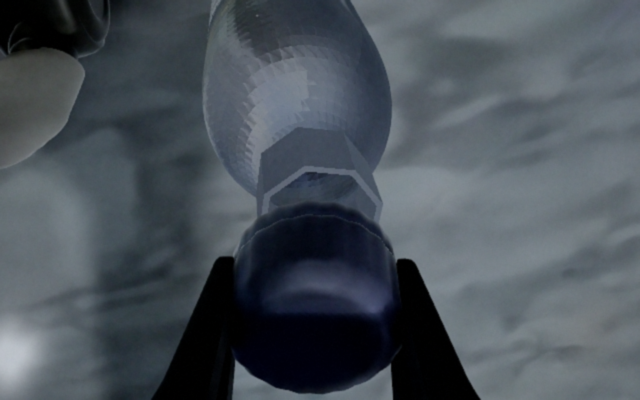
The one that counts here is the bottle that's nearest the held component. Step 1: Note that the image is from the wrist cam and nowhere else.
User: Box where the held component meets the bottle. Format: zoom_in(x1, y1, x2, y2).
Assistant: zoom_in(210, 140, 460, 390)
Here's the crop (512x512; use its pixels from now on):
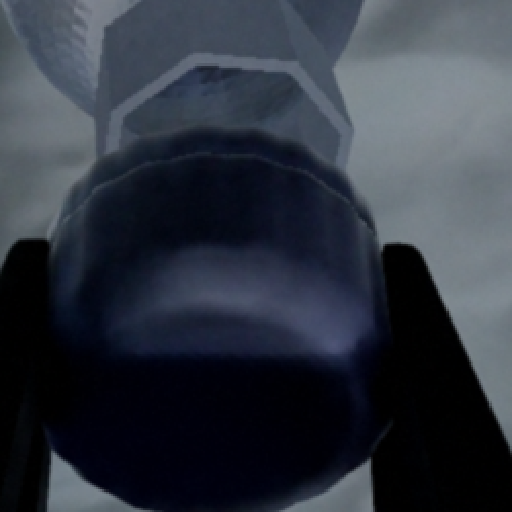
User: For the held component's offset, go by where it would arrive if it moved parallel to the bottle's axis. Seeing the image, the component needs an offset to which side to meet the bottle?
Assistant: The right
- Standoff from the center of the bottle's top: 12.5 mm
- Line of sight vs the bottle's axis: 32.5 degrees
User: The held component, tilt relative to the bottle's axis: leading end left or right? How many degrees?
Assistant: 5.5 degrees right
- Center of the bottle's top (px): (226, 165)
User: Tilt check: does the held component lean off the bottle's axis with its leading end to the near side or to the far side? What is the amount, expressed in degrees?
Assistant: 4.6 degrees to the near side
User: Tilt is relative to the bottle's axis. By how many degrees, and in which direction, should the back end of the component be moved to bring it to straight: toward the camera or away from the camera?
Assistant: 4.6°, toward the camera
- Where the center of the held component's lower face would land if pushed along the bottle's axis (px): (202, 181)
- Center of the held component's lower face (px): (213, 245)
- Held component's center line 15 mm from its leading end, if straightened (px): (228, 334)
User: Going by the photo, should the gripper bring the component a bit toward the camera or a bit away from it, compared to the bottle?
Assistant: A bit toward the camera, 1.5 mm.
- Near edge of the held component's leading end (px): (187, 117)
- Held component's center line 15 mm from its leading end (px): (215, 346)
